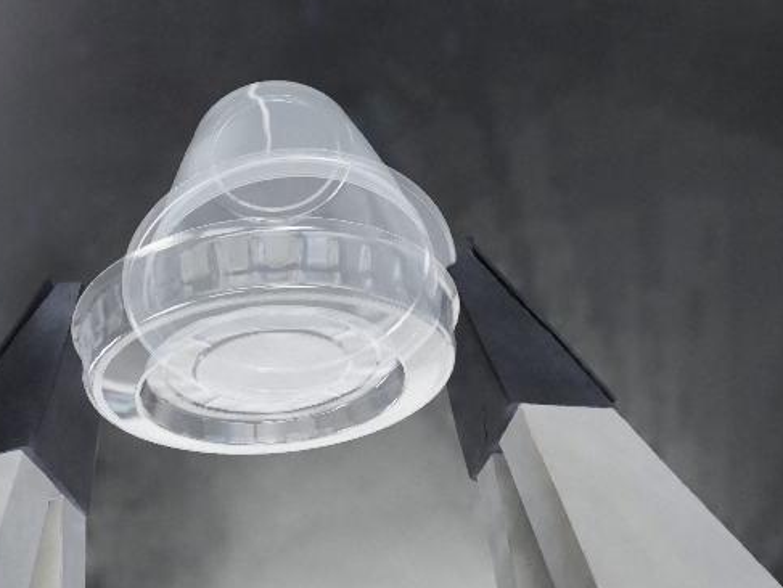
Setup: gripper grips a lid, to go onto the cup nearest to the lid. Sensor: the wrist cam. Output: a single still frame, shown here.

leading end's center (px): [270, 337]
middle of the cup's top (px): [293, 300]
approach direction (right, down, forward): [-0.11, -0.69, 0.72]
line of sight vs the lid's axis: 60 degrees
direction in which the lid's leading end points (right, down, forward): [-0.10, -0.84, 0.53]
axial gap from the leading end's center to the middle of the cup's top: 5.9 mm
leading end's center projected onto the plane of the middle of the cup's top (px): [267, 304]
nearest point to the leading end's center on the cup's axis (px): [297, 332]

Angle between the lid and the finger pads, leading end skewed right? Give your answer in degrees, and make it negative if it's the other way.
0

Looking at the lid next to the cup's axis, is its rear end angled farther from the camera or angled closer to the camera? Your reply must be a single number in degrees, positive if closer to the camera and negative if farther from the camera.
-14
